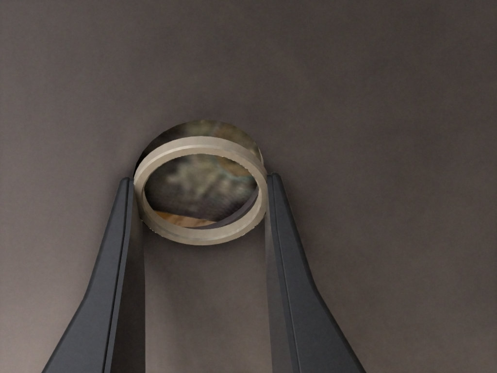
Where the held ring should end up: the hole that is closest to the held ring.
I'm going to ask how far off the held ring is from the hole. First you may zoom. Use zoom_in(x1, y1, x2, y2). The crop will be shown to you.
zoom_in(70, 80, 310, 320)
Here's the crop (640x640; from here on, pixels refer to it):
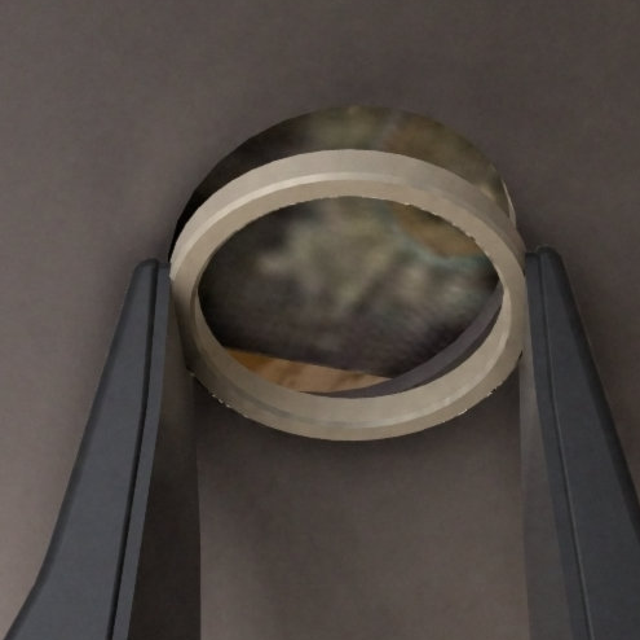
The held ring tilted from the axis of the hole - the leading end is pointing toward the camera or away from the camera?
Toward
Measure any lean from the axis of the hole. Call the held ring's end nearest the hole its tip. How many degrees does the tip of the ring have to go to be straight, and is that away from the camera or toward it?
6°, away from the camera
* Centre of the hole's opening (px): [346, 264]
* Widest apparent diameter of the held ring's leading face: 364 px
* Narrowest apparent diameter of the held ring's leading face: 266 px
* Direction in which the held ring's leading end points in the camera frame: [-0.05, -0.68, 0.74]
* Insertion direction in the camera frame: [-0.25, -0.54, 0.80]
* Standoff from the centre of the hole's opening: 4.4 mm
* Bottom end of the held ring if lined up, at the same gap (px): [356, 292]
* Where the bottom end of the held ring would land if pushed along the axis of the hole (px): [342, 263]
